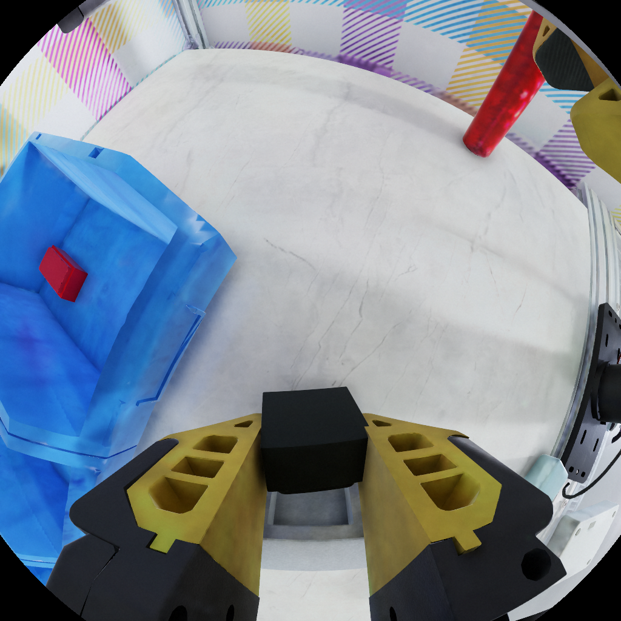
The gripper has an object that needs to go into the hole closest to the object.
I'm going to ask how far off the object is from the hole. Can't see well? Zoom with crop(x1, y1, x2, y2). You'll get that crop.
crop(170, 390, 370, 590)
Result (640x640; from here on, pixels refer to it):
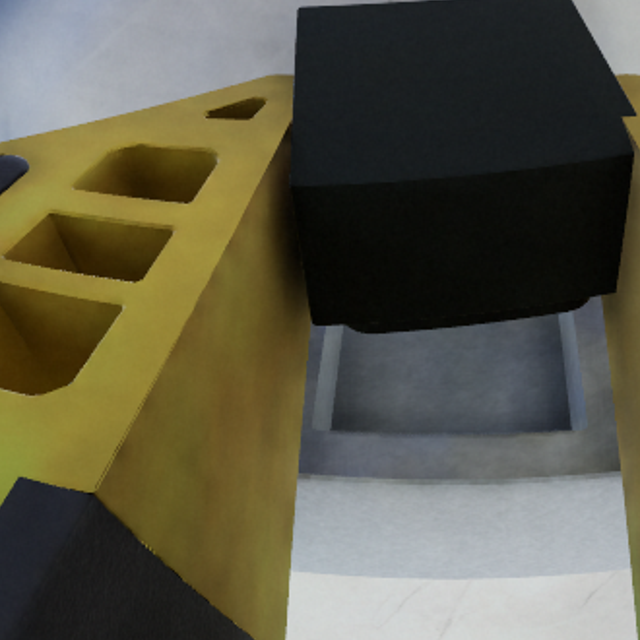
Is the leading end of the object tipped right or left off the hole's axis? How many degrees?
0°
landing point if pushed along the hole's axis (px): [455, 343]
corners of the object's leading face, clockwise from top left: [333, 177], [542, 159], [598, 308], [341, 338]
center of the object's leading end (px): [454, 242]
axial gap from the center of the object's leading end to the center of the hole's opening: 21 mm
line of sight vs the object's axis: 45°
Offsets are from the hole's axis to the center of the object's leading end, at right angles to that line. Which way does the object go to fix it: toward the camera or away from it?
Away from the camera, 2 mm.
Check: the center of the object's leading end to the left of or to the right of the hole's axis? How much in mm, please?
1 mm right
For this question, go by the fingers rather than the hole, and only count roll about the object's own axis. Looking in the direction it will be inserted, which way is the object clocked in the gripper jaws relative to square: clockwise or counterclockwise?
Counterclockwise
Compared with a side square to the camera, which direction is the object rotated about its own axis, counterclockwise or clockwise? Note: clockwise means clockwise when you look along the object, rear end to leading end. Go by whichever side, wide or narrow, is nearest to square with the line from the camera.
counterclockwise
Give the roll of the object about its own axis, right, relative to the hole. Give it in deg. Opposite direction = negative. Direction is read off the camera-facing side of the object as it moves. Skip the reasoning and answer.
8
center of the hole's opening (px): [450, 332]
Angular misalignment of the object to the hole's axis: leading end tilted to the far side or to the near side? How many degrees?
3° to the near side
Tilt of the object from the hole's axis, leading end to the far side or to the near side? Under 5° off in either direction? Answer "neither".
neither
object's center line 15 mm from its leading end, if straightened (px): [452, 149]
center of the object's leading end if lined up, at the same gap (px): [448, 230]
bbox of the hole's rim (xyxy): [311, 242, 588, 429]
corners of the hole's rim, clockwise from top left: [338, 243], [563, 242], [588, 429], [311, 429]
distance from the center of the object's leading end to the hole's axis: 2 mm
